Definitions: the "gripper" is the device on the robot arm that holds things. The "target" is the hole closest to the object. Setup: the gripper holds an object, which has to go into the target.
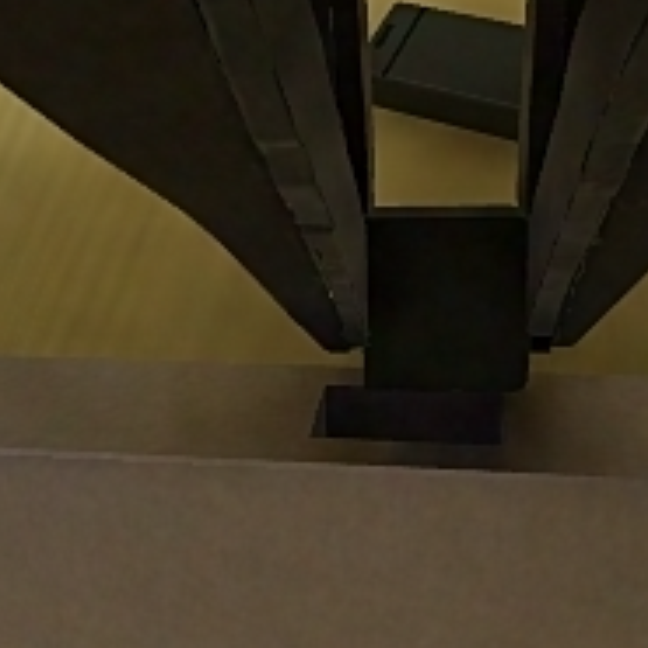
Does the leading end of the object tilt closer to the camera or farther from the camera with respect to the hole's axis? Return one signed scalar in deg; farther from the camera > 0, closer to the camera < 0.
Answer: -6
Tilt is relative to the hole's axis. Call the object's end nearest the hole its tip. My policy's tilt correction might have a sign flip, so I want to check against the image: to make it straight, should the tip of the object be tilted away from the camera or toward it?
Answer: The tip should be tilted away from the camera.
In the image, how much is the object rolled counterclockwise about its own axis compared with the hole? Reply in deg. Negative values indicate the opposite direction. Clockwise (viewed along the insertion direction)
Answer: +1
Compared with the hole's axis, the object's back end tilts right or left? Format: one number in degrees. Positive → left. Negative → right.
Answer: +1
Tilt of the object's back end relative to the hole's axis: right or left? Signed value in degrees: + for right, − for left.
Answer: -1
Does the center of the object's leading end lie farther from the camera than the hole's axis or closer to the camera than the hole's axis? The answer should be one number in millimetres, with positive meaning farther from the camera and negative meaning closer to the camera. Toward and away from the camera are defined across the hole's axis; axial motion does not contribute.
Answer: +6.5
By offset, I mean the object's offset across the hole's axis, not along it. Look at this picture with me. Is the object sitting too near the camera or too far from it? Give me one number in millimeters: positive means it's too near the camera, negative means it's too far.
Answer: -6.5 mm
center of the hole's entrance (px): (410, 413)
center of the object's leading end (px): (444, 378)
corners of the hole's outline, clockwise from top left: (324, 384), (502, 391), (509, 446), (309, 437)
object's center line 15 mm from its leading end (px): (445, 236)
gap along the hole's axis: 0.8 mm
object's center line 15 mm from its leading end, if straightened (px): (448, 240)
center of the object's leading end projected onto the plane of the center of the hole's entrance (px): (444, 385)
